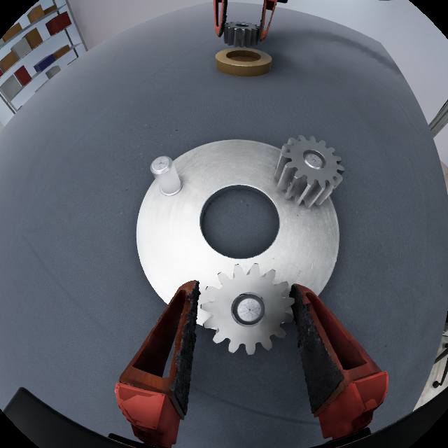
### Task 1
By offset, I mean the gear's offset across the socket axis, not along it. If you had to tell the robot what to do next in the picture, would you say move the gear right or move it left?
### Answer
I'd say move it right.
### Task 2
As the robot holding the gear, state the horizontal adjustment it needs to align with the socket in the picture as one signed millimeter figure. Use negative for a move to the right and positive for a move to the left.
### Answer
-4.2 mm
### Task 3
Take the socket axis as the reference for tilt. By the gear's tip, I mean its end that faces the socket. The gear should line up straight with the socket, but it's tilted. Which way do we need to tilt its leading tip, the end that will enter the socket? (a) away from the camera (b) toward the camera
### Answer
b
